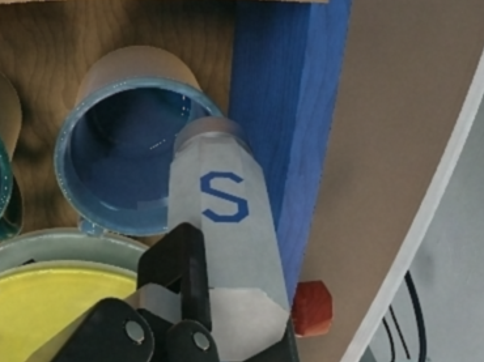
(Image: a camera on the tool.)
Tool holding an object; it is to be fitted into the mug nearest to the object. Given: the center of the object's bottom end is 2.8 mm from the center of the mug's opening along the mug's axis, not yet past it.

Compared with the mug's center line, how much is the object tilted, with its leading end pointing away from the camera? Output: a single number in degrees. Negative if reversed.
-3
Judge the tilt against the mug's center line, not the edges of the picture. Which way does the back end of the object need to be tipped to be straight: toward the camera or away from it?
The back end needs to be tipped toward the camera.
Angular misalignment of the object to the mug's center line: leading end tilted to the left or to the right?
right
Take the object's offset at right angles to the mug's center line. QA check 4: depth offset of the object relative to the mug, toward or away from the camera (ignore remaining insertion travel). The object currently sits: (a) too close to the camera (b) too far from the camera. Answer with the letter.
a
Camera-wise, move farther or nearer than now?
Farther
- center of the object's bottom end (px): (212, 147)
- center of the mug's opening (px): (145, 164)
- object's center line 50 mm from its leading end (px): (218, 228)
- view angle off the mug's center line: 30°
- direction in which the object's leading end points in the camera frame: [-0.01, -0.64, 0.76]
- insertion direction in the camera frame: [-0.14, -0.58, 0.81]
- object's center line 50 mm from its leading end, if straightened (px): (238, 218)
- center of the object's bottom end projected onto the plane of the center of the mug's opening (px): (211, 144)
